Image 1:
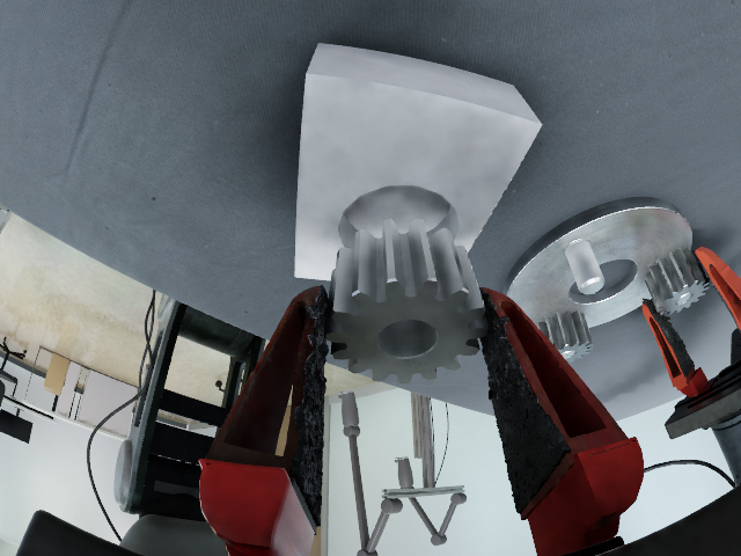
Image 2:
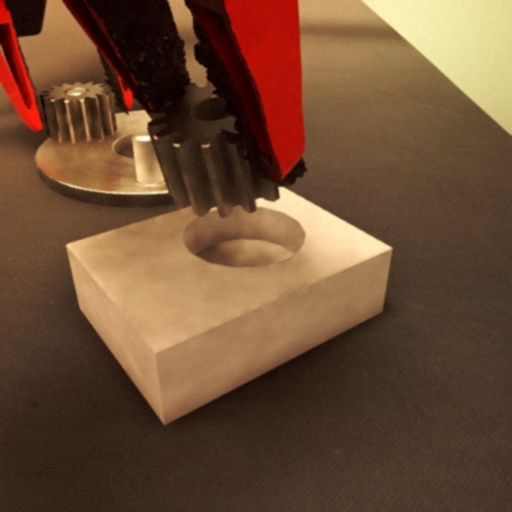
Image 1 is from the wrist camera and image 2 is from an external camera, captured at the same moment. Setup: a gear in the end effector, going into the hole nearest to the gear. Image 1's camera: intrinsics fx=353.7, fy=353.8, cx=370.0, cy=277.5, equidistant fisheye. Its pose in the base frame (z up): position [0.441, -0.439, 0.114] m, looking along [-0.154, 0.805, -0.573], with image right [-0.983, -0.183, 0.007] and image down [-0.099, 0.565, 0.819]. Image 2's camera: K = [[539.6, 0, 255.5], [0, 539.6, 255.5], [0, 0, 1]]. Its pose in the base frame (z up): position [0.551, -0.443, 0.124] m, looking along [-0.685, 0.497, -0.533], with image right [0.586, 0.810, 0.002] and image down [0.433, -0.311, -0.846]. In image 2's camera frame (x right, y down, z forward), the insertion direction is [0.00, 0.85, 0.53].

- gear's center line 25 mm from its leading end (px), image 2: [216, 107]
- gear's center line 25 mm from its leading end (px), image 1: [407, 340]
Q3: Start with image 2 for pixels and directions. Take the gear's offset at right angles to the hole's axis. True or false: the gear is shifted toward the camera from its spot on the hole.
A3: True
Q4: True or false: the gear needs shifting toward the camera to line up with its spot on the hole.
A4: False
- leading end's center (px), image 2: [232, 177]
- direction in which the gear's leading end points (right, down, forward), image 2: [0.16, 0.73, 0.67]
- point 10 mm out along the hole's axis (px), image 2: [243, 208]
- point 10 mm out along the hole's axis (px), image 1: [400, 253]
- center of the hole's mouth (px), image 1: [399, 231]
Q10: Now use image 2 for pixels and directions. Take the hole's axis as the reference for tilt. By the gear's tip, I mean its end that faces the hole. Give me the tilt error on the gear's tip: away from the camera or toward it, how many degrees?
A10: Away from the camera, 10°
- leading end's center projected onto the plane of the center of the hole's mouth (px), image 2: [234, 240]
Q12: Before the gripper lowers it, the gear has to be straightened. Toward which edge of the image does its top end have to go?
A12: Right
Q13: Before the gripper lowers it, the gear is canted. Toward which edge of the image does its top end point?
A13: Left
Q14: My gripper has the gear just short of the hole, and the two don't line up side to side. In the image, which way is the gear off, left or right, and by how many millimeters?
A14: Left, 3.5 mm
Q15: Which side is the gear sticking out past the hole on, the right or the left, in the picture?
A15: left
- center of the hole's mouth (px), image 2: [244, 233]
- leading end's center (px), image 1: [401, 276]
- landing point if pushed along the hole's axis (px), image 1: [397, 220]
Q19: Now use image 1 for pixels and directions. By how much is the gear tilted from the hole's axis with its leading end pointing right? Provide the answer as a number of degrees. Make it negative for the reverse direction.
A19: -1
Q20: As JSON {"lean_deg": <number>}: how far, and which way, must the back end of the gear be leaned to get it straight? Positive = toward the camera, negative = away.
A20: {"lean_deg": -14}
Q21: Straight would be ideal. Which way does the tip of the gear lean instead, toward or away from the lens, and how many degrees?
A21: Away from the lens, 14°
